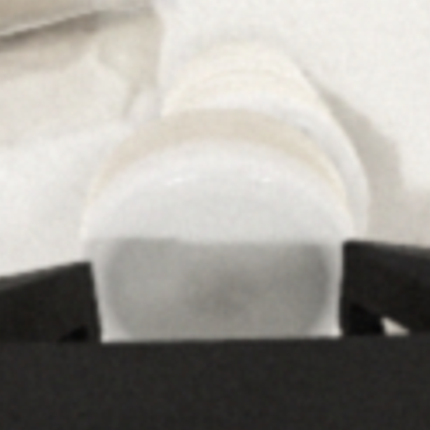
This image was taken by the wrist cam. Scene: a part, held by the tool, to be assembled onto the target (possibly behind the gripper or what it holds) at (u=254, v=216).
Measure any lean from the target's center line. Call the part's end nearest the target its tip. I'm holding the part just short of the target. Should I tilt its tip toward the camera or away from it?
Away from the camera.
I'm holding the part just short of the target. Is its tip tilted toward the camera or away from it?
Toward the camera.
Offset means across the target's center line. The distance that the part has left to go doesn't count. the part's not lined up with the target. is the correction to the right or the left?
to the right
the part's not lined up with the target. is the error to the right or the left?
to the left
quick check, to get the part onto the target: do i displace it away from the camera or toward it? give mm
away from the camera, 3 mm
